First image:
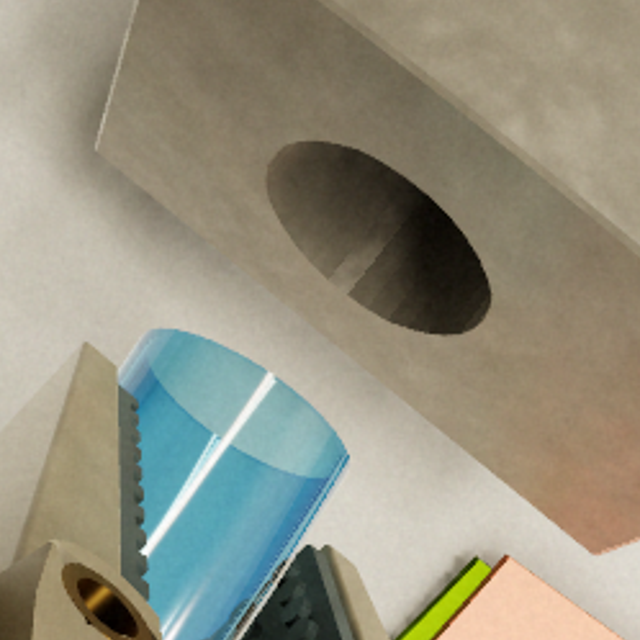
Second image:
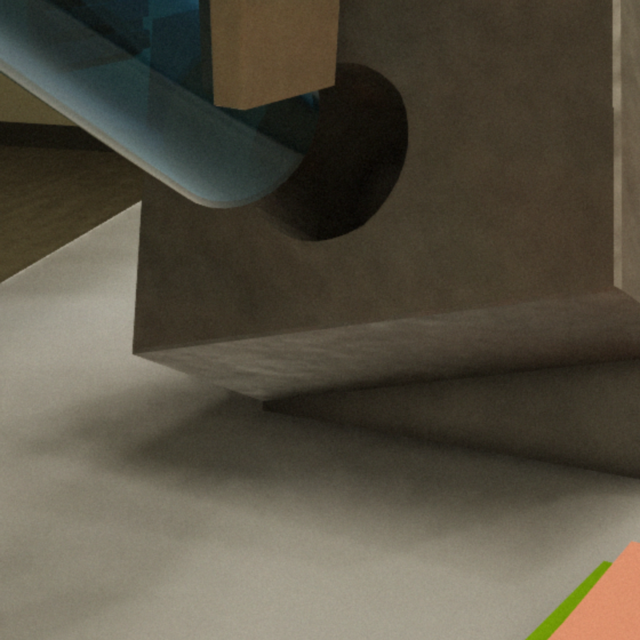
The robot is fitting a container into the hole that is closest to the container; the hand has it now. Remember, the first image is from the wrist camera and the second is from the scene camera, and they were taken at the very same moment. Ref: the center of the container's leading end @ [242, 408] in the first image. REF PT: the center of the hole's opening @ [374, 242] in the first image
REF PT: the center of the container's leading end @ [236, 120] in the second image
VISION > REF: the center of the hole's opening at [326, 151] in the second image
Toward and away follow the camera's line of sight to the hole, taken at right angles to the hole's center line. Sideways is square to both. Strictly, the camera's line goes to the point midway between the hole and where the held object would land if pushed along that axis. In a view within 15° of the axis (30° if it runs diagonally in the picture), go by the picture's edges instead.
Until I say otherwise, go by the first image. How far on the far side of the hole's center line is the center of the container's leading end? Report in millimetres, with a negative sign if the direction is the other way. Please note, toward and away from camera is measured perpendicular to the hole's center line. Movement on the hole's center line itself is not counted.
4.0

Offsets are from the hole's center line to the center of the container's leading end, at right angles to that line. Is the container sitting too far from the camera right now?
Yes

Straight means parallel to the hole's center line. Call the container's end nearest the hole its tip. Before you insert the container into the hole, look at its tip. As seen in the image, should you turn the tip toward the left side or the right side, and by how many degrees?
The right side, 5 degrees

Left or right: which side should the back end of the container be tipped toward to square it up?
Left
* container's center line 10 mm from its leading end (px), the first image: [189, 486]
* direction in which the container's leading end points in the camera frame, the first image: [0.56, -0.72, 0.41]
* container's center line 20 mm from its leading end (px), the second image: [153, 59]
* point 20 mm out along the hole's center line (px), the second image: [248, 101]
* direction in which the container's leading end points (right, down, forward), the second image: [0.32, 0.20, 0.92]
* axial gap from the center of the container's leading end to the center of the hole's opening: 22.6 mm
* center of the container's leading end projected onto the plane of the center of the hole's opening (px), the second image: [326, 175]
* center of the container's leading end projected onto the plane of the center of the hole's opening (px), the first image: [365, 256]

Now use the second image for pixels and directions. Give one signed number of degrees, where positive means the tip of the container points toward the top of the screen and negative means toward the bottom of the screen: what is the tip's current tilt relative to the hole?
-3
